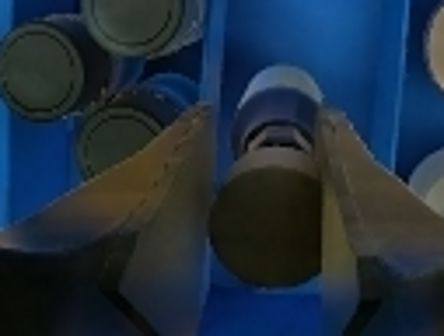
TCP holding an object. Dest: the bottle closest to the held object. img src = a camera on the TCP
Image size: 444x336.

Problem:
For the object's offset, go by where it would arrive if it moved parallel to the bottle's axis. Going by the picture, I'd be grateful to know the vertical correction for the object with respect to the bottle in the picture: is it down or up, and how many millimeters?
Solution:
Down, 3 mm
